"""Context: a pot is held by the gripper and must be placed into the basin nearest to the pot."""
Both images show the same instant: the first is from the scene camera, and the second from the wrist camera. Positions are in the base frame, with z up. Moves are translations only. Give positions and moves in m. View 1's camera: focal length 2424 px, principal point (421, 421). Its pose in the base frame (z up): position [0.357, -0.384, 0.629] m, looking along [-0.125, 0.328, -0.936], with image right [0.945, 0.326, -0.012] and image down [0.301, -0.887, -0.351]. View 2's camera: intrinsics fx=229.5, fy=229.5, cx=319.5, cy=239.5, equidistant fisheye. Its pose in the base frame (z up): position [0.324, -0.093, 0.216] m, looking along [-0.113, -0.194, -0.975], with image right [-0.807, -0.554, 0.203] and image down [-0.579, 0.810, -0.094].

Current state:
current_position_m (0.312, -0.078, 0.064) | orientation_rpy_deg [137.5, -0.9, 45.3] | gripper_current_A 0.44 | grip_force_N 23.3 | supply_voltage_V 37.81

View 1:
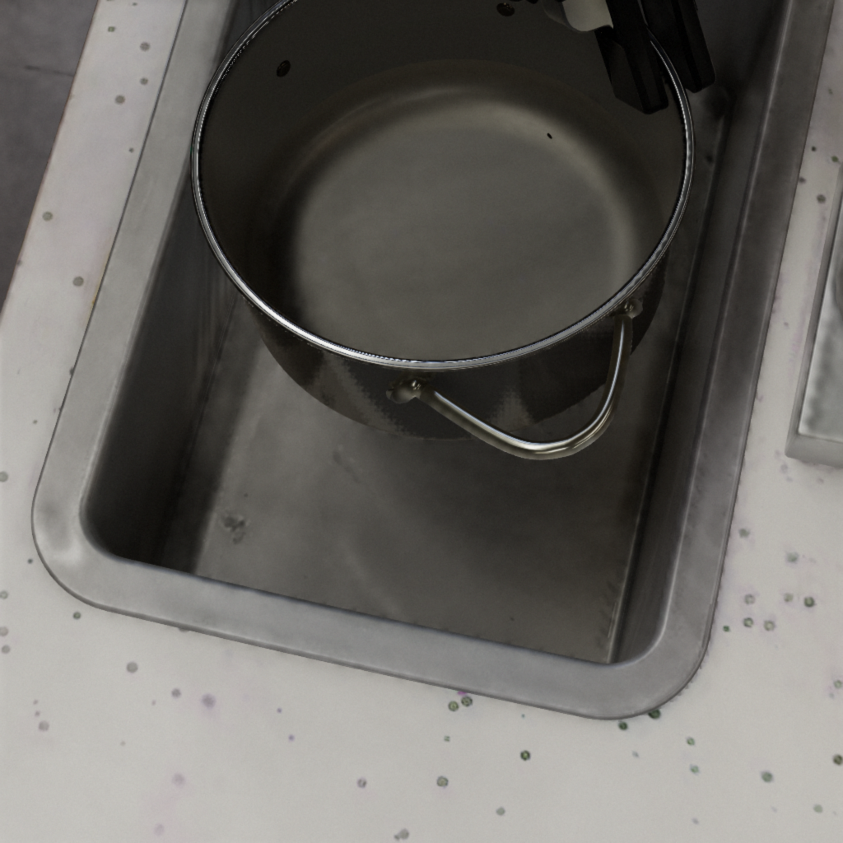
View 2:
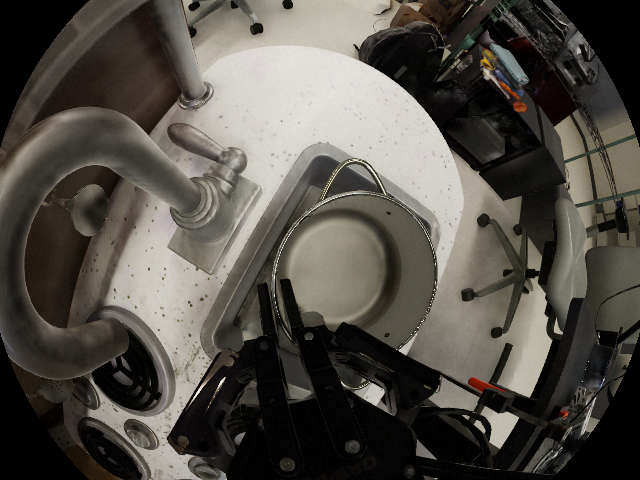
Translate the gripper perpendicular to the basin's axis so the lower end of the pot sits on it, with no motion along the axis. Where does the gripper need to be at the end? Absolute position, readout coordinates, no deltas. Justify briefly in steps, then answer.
Now at (0.312, -0.078, 0.064)
Move by (-0.005, 0.010, 0.000)
x: 0.312 - 0.005 = 0.307
y: -0.078 + 0.010 = -0.068
z: 0.064 + 0.000 = 0.064
Final answer: (0.307, -0.068, 0.064)
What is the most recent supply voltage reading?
37.81 V
